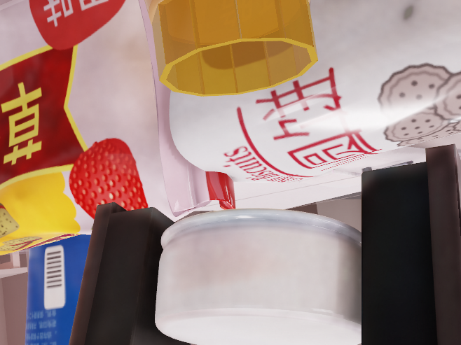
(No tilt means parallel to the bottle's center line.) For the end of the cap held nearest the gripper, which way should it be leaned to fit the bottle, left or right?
right
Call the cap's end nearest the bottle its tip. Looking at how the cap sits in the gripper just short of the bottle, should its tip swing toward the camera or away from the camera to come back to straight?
Its tip should swing 16° toward the camera.
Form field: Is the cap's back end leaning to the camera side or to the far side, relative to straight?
The back end leans 16° to the camera side.
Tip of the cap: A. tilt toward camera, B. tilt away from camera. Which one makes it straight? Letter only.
A
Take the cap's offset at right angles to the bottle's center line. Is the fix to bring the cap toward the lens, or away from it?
Away from the lens, 6 mm.
